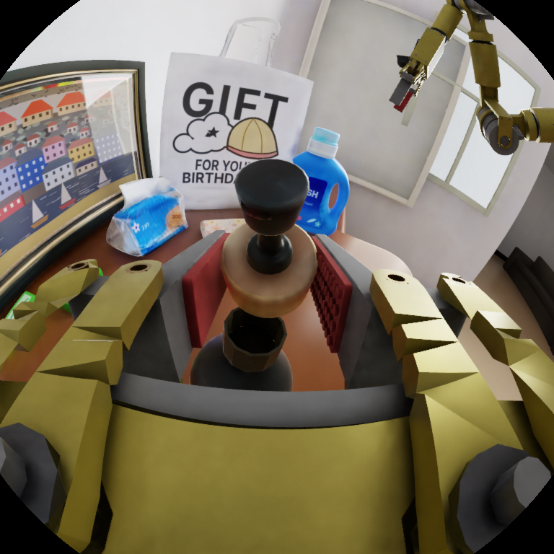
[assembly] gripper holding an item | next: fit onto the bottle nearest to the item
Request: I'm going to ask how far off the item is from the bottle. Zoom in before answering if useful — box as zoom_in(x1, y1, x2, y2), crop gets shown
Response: zoom_in(90, 100, 380, 390)
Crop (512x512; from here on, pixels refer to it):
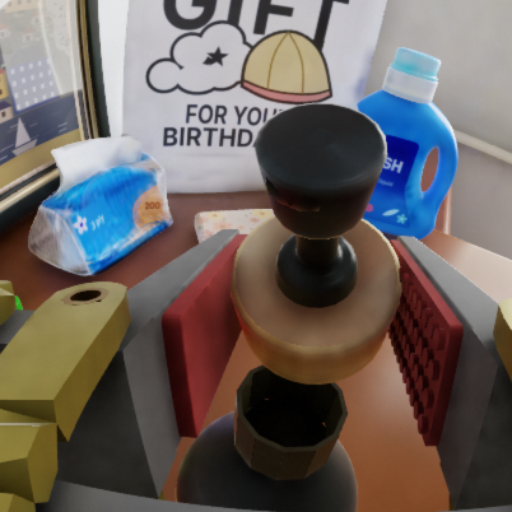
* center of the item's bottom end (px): (315, 316)
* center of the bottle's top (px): (292, 402)
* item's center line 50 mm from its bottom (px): (319, 176)
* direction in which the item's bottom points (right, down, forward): [-0.05, 0.44, 0.90]
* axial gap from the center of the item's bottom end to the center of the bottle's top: 23 mm
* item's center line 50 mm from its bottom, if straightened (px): (368, 128)
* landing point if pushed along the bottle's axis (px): (299, 372)
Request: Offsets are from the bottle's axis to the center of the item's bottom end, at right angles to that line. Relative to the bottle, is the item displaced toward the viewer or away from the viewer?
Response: Away from the viewer
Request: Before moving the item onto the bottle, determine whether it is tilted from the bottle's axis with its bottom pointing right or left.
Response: right
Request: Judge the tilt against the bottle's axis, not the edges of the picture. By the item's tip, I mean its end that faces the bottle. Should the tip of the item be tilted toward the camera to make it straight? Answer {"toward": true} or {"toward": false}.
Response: {"toward": true}
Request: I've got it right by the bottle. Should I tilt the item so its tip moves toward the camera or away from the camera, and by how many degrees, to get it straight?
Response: Tip toward the camera, 23.2°
